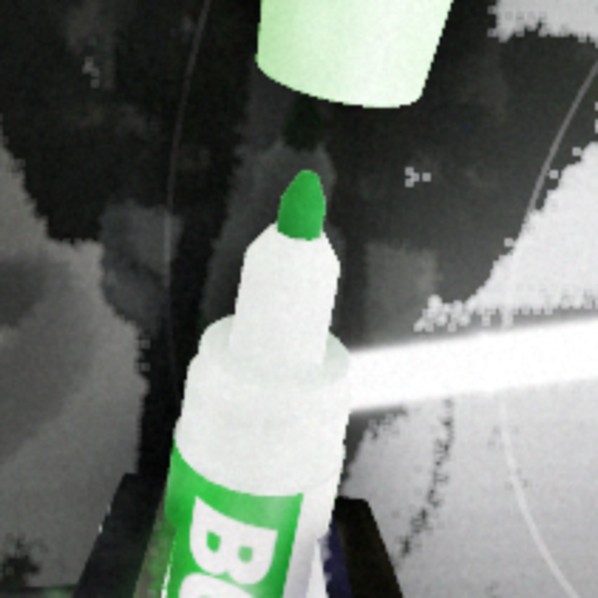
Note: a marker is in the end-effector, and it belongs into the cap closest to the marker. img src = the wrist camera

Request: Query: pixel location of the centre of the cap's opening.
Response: (339,75)

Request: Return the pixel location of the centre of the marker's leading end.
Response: (309,172)

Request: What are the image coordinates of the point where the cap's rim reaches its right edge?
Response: (413,91)

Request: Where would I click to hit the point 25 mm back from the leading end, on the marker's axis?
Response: (267,398)

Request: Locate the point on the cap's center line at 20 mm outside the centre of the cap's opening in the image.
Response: (299,265)

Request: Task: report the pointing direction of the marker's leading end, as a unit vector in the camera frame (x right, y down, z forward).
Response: [0.18, -0.91, -0.36]

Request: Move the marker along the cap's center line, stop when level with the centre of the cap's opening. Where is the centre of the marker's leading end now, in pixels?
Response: (327,79)

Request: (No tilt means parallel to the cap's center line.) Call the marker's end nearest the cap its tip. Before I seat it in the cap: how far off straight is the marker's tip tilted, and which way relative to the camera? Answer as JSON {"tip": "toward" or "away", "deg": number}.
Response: {"tip": "away", "deg": 4}

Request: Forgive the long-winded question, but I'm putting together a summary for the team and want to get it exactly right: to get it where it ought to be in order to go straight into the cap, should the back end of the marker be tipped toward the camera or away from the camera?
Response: Away

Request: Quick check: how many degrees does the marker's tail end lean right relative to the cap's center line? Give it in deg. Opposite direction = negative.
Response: 1

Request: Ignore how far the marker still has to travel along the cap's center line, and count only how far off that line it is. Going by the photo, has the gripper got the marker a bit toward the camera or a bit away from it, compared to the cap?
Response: A bit toward the camera, 2 mm.

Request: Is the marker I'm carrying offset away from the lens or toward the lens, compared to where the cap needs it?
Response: It's offset toward the lens.

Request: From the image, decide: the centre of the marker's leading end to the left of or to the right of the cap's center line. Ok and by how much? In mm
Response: 1 mm left

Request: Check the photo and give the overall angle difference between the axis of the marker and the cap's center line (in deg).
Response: 4
